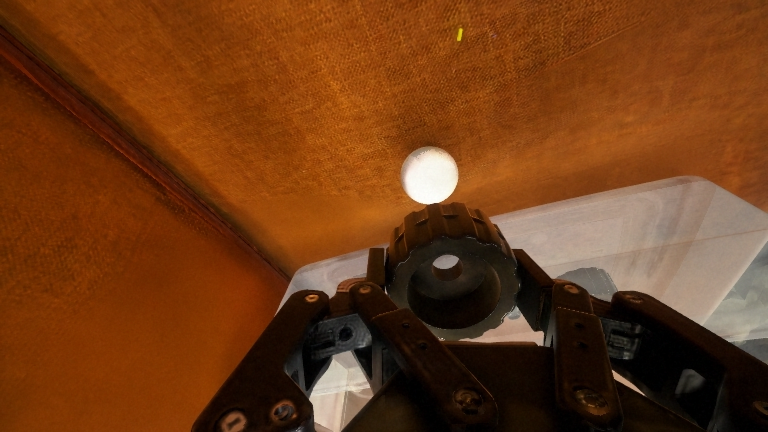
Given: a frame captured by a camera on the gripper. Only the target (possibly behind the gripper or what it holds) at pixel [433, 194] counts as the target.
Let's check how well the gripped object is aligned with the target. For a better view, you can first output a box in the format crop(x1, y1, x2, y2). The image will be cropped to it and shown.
crop(350, 150, 580, 380)
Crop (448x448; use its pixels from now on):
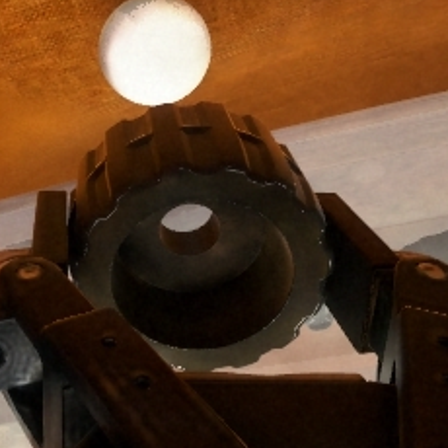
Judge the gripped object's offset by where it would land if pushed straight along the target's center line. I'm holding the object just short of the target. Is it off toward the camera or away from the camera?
It's off away from the camera.
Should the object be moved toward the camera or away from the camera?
toward the camera
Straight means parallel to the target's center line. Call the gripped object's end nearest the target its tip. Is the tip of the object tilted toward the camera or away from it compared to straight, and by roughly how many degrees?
Away from the camera, 23.4°
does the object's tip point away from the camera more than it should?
yes
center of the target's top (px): (163, 86)
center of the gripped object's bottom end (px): (183, 205)
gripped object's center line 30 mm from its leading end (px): (200, 274)
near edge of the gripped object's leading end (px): (157, 102)
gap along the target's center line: 42.6 mm
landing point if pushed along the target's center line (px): (157, 96)
